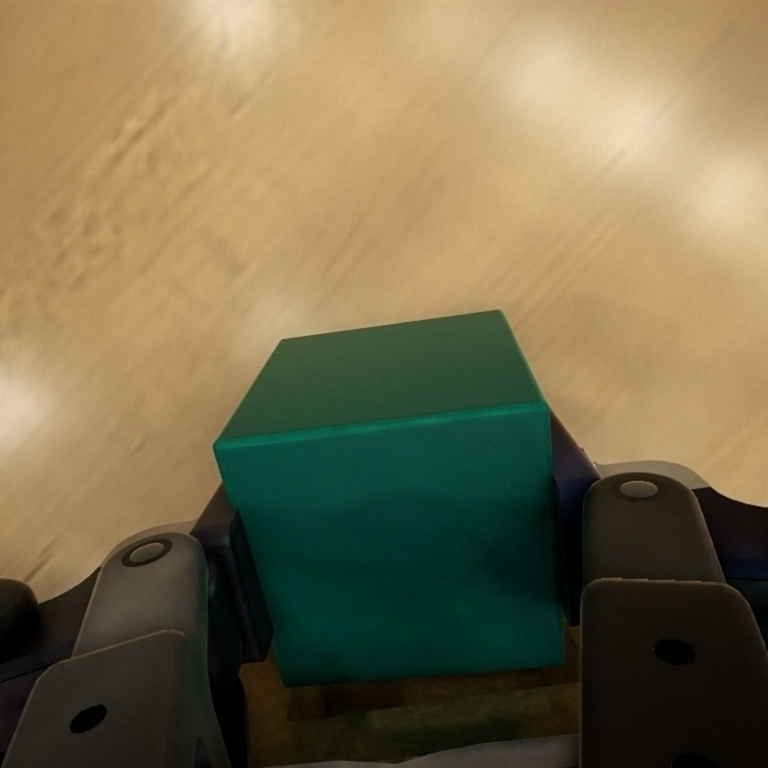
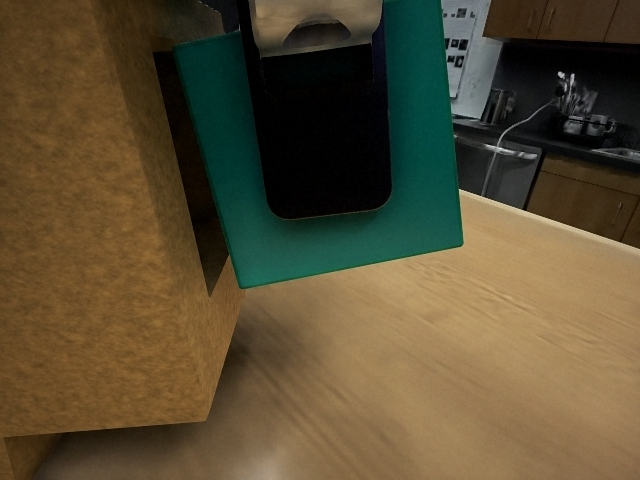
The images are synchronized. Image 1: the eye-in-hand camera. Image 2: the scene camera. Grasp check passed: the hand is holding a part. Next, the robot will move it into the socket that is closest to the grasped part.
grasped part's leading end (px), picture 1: [420, 581]
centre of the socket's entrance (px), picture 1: [424, 604]
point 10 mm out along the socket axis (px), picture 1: [418, 557]
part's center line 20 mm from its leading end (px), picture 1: [406, 492]
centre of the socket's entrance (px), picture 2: [213, 156]
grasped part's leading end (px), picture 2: [230, 163]
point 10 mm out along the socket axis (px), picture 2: [256, 152]
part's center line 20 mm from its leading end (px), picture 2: [314, 146]
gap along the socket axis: 3.5 mm
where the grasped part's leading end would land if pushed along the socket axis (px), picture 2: [215, 165]
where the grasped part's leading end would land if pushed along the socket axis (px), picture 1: [422, 597]
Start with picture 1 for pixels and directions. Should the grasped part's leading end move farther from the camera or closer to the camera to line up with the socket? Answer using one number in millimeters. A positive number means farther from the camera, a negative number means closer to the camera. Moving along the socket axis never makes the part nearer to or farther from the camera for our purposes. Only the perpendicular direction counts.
-2.1
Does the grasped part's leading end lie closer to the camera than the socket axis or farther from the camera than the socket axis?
farther
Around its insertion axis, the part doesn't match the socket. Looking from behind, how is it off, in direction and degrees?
Clockwise by 6°
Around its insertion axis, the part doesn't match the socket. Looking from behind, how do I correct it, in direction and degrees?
Counter-clockwise by 6°
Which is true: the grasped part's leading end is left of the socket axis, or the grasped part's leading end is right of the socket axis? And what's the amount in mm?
0.2 mm left
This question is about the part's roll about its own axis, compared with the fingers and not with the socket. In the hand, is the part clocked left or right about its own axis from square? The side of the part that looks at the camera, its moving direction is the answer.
left
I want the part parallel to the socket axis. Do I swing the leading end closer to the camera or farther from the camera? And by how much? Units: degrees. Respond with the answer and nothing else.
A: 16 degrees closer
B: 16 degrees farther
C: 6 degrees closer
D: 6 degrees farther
C
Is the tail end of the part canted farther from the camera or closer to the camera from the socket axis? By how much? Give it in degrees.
6 degrees closer
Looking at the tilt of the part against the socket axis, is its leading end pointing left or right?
right
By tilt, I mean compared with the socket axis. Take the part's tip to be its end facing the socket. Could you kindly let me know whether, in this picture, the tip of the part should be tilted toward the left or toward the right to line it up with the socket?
The tip should be tilted toward the left.
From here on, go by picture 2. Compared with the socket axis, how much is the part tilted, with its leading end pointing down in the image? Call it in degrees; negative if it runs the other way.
6
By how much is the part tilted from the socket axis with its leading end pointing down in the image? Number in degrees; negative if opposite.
6
